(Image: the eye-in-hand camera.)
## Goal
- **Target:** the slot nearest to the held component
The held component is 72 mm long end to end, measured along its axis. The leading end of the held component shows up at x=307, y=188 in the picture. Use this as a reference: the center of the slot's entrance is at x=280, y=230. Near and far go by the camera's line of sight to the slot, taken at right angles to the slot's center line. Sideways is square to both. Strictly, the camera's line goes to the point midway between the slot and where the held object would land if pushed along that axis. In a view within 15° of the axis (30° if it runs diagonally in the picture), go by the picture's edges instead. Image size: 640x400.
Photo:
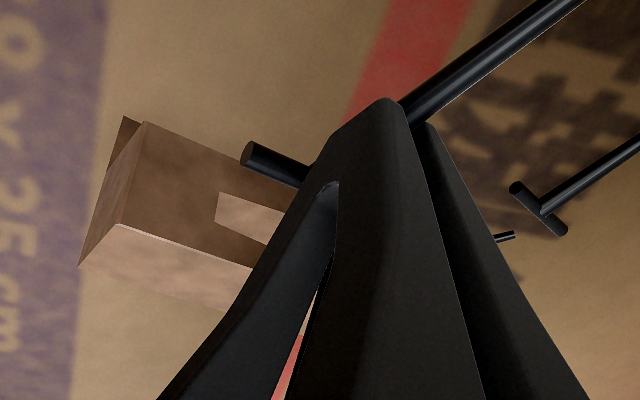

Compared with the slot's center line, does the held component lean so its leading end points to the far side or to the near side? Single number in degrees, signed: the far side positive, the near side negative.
1

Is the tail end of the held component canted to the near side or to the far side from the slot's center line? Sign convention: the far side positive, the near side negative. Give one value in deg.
-1
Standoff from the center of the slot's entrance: 2.3 cm
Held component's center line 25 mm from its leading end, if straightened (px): x=397, y=120
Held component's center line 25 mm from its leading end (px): x=396, y=122
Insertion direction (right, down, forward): [-0.57, 0.41, 0.71]

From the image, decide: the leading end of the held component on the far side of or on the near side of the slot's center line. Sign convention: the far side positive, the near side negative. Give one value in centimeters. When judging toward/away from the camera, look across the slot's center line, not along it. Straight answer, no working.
-0.8
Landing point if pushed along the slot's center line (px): x=246, y=234
